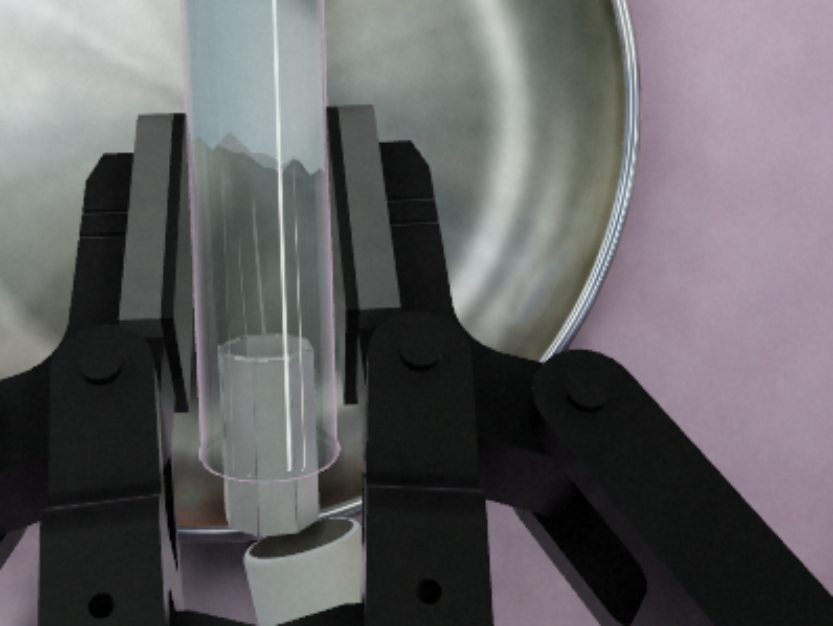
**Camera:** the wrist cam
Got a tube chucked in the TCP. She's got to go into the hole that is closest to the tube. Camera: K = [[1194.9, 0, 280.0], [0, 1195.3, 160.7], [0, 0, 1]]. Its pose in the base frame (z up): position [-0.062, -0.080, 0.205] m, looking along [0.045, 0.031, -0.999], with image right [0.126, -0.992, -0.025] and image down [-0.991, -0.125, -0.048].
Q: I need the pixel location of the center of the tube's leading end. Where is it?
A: (271, 515)
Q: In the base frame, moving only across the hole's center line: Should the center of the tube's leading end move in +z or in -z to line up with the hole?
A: +z
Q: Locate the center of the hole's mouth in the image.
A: (301, 538)
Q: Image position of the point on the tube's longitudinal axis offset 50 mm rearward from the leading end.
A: (259, 186)
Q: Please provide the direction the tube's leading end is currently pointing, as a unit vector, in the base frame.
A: [-0.97, -0.16, -0.19]
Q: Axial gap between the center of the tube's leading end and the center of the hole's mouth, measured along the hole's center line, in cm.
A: 0.38 cm
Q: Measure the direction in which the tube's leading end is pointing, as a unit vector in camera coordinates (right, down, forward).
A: [0.04, 0.99, 0.14]
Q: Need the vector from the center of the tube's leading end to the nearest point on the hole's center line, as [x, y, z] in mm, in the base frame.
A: [1.4, -3.3, 2.3]
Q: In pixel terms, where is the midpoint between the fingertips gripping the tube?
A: (259, 186)
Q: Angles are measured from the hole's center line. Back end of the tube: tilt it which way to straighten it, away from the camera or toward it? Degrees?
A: Away from the camera, 12°
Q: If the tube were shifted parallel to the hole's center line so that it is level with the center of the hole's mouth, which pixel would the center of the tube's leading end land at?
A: (278, 540)
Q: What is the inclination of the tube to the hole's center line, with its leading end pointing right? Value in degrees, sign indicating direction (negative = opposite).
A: -12
